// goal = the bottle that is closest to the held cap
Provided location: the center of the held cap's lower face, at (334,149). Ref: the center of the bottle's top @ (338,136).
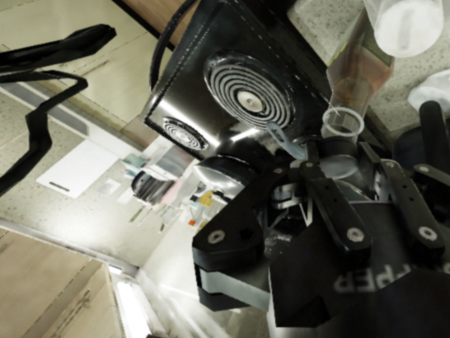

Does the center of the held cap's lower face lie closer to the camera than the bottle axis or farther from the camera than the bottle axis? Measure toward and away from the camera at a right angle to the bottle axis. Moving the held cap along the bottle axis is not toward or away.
Farther
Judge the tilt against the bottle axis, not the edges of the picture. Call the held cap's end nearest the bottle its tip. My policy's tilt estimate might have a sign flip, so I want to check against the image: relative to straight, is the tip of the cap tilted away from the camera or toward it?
The tip is tilted away from the camera.
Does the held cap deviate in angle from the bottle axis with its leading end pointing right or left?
Left
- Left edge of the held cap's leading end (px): (311,149)
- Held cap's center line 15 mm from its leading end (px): (336,164)
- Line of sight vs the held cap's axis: 55°
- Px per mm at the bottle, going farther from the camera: 0.7
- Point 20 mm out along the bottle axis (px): (332,154)
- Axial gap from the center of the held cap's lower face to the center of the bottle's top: 13.1 mm
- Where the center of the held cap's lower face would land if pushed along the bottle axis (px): (337,137)
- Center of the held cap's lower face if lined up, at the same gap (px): (334,148)
